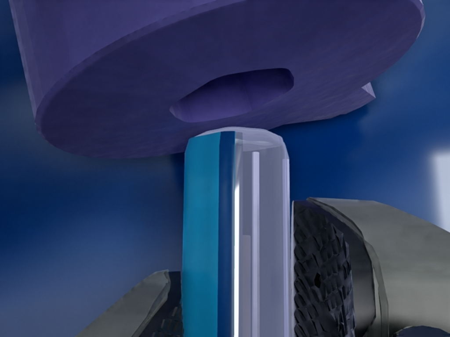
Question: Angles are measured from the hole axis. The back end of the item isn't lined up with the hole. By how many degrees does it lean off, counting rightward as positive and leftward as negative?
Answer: -16°

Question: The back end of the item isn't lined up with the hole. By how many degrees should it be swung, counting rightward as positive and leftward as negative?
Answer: +16°

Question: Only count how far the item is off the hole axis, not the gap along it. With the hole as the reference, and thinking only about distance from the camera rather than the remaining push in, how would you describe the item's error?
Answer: Further from the camera than the target

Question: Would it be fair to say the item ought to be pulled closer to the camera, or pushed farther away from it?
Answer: pulled

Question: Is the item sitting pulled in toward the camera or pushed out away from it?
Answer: Pushed out away from the camera, 14.9 mm.
